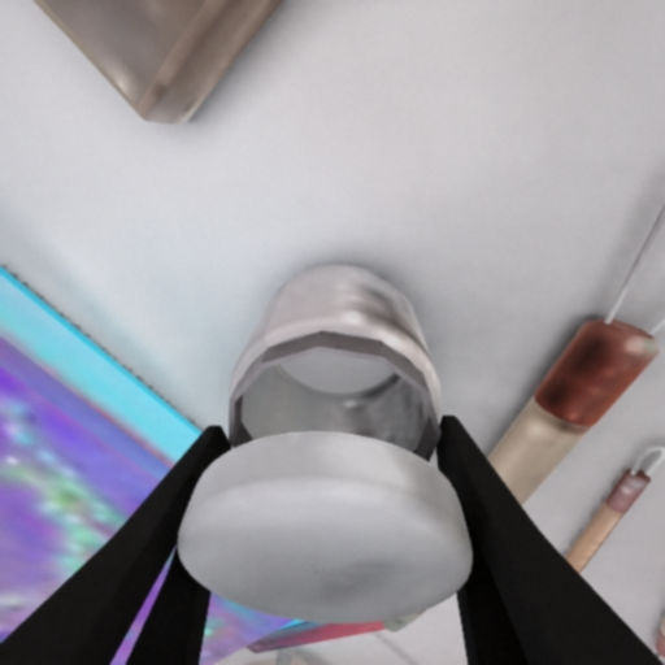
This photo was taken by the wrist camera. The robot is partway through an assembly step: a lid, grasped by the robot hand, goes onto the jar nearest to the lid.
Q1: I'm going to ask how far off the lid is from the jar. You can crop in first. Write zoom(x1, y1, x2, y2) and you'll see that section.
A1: zoom(190, 250, 590, 650)
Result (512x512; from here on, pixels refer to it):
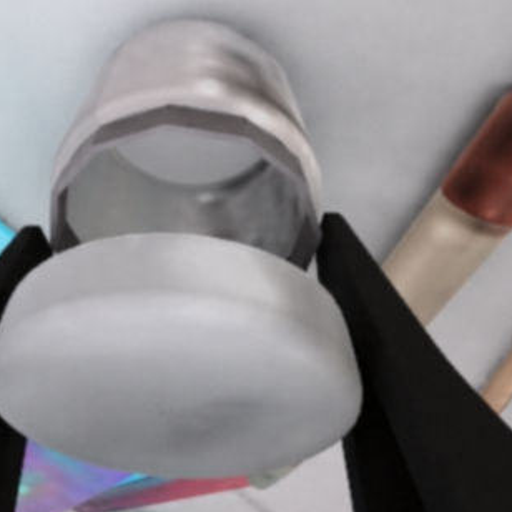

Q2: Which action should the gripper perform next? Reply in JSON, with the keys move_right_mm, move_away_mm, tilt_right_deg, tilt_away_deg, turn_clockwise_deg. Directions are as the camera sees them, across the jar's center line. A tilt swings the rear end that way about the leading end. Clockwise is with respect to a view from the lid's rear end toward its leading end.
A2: {"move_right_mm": 0.2, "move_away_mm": -10.8, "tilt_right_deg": -1, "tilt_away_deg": -4, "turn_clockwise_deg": 0}

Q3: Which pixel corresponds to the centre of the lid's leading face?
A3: x=174, y=345

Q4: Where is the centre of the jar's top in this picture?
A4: x=182, y=240

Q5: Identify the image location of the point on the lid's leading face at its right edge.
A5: x=342, y=357

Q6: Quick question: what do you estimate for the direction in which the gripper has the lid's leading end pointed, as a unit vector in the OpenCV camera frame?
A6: [0.04, -0.55, 0.83]

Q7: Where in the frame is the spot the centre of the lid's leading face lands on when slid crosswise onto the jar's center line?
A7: x=177, y=307

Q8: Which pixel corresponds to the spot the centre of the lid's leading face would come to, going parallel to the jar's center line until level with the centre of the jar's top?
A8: x=179, y=277
